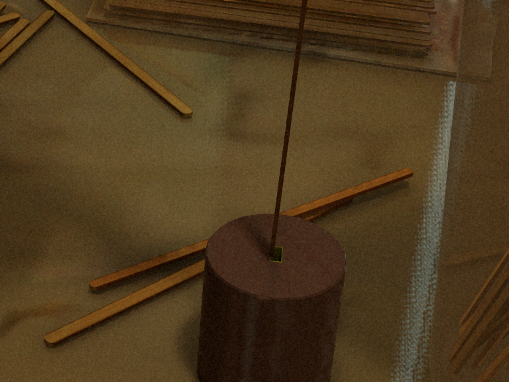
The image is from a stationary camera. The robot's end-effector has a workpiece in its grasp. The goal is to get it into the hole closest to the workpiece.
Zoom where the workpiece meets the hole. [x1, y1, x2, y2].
[240, 160, 380, 300]
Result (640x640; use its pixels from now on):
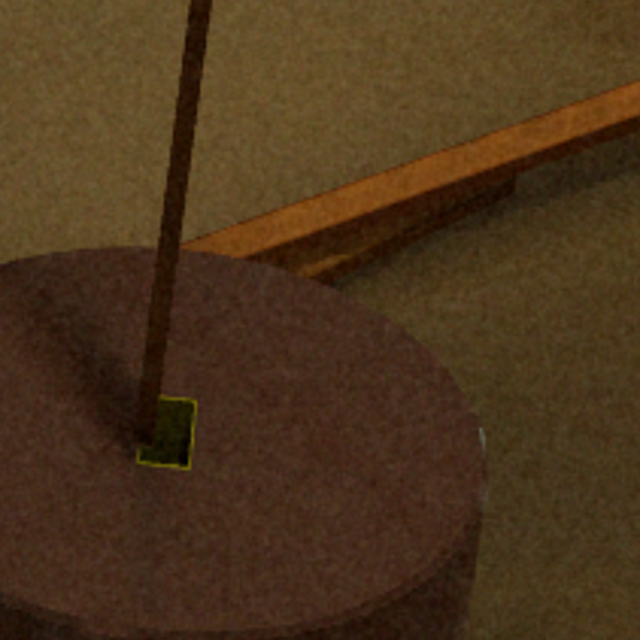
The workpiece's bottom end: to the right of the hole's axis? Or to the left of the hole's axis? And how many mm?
Left, 1.4 mm
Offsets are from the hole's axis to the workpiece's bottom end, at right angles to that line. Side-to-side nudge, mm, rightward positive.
1.4 mm
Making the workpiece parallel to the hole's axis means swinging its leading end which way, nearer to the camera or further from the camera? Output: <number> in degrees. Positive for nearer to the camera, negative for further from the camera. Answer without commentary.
-2.2
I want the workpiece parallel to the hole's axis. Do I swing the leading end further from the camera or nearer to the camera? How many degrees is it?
Further, 2.2°
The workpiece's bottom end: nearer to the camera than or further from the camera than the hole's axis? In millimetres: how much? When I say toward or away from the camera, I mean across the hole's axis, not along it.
Nearer, 1.3 mm
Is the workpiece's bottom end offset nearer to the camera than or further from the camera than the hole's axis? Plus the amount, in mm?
Nearer, 1.3 mm
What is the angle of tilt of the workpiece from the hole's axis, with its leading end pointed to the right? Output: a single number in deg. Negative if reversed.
-1.1
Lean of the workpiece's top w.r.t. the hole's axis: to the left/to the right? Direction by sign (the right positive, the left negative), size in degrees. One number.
1.1
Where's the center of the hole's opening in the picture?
(167, 431)
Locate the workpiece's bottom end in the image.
(143, 437)
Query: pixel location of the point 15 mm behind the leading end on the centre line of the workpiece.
(169, 238)
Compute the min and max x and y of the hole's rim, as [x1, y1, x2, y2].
[139, 396, 194, 466]
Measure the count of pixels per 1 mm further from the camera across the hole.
9.5
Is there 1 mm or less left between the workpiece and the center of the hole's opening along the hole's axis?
Yes
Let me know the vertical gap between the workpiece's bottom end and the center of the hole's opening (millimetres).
0.3 mm
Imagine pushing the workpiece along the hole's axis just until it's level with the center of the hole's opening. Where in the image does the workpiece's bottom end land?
(143, 441)
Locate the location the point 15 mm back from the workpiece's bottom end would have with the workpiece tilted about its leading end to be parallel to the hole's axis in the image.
(164, 243)
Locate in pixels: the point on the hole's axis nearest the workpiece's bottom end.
(167, 428)
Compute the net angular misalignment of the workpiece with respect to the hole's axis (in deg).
2.5°
